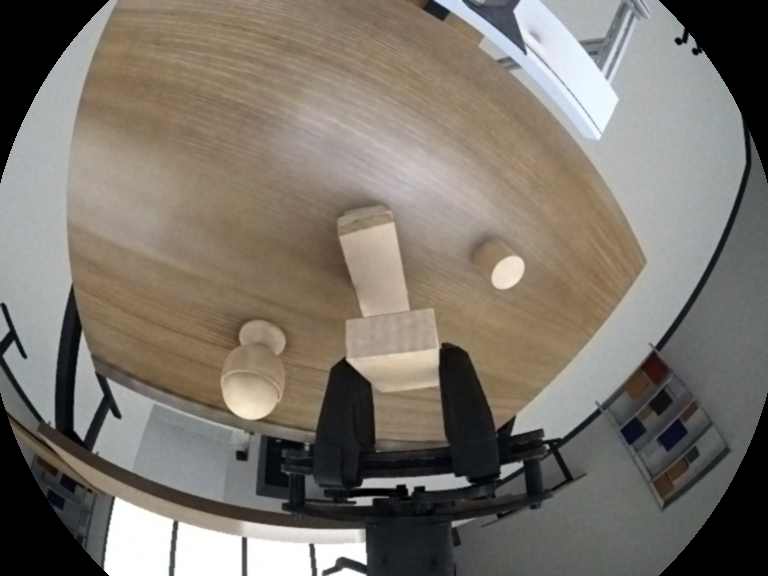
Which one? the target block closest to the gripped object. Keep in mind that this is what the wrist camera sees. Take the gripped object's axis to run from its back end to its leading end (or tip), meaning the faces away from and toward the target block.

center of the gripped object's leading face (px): (400, 343)
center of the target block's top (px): (377, 277)
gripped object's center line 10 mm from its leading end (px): (402, 366)
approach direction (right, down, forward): [-0.16, -0.53, 0.83]
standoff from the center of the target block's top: 48.9 mm
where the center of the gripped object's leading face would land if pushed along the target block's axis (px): (382, 284)
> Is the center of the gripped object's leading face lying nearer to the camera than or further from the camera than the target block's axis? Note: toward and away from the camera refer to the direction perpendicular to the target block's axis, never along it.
further
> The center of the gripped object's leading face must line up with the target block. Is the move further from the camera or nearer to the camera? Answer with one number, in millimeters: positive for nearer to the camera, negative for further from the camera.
+5.1
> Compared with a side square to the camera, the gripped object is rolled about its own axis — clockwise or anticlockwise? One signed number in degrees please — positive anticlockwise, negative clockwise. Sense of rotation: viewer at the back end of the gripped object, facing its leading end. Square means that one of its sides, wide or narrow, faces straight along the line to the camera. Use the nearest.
+6
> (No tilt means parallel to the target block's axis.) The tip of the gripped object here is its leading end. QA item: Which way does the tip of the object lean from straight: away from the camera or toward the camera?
The tip leans 23° toward the camera.
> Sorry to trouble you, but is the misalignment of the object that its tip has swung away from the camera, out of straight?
No
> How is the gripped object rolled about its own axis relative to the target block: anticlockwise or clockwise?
anticlockwise
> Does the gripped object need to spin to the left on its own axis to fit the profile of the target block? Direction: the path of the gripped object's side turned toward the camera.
no
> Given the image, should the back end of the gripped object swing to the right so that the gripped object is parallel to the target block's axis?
yes
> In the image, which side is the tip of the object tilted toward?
Right
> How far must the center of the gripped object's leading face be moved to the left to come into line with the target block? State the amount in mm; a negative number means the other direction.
+1.3
